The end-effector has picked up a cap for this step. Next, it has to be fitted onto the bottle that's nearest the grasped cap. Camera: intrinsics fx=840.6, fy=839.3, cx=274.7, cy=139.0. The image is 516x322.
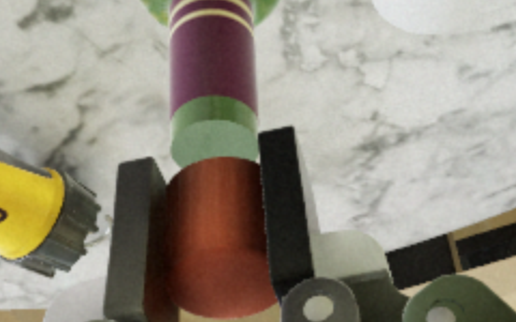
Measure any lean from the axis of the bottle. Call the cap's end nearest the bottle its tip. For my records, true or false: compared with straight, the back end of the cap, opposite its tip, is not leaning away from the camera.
True

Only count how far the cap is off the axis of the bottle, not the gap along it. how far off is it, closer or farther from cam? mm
closer, 12 mm

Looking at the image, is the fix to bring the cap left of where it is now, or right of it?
The fix is to bring it left.

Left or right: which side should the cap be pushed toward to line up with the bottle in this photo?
left
